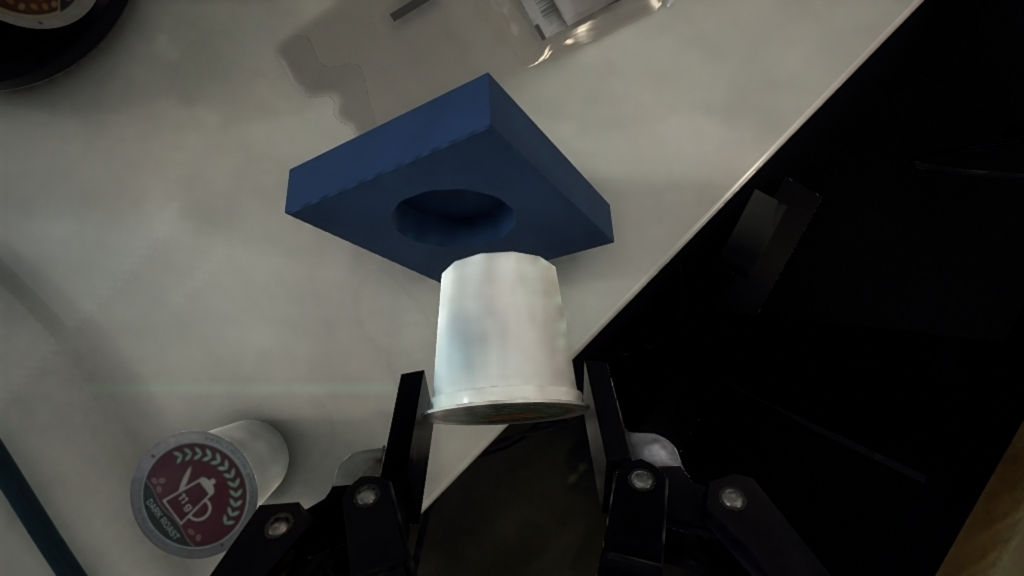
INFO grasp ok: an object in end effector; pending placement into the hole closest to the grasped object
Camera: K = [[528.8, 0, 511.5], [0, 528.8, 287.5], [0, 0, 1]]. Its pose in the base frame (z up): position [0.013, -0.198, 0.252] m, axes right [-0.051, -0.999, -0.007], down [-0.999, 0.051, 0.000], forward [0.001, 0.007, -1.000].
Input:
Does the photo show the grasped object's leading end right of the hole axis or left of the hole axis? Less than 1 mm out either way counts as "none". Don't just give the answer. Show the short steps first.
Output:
Leading end at [499, 273], hole at [454, 221]
Gap along the axis ≈ 15.0 mm
Pushed straight in, it lands at [497, 232]
Its miss has a component of 43.1 px right
Scale that way ≈ 3.05 px/mm
Offset = 43.1 / 3.05 = 14.1 mm
Answer: right
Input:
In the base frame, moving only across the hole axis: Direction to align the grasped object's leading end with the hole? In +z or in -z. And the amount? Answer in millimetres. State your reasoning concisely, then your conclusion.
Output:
Move right ≈ -14.1 mm, along [-0.03, -1.00, -0.07]
Move away from the camera ≈ -8.6 mm, along [-0.34, 0.08, -0.94]
z: -14.1 × -0.07 + -8.6 × -0.94 = 9.1 mm
Answer: +z, 9.1 mm
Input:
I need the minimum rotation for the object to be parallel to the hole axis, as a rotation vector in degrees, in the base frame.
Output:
[0, 0, 0]
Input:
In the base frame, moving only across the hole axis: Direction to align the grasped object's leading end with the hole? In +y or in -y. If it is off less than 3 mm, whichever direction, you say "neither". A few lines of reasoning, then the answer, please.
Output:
Move right ≈ -14.1 mm, along [-0.03, -1.00, -0.07]
Move away from the camera ≈ -8.6 mm, along [-0.34, 0.08, -0.94]
y: -14.1 × -1.0 + -8.6 × 0.08 = 13.4 mm
Answer: +y
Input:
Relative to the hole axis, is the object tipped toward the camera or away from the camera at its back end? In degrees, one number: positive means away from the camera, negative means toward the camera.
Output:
0
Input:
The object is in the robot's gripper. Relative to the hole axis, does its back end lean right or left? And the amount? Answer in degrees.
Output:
0 deg
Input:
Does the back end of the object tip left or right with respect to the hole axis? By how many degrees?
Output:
0 deg
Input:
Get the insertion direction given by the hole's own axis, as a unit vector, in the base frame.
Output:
[0.94, 0.00, -0.34]
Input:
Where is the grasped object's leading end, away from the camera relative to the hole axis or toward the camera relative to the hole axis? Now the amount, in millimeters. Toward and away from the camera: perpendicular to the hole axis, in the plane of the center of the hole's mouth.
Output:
away, 8.6 mm
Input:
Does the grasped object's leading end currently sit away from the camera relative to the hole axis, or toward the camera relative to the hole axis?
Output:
away
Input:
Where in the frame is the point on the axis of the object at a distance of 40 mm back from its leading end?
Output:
[505, 396]
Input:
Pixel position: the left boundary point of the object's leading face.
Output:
[442, 275]
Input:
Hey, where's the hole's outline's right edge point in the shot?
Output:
[516, 220]
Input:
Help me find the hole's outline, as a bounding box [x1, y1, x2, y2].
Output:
[390, 189, 515, 247]
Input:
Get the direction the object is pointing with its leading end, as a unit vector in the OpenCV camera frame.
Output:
[-0.05, -0.94, 0.35]
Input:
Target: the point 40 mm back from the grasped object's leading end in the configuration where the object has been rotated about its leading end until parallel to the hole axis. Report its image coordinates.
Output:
[504, 397]
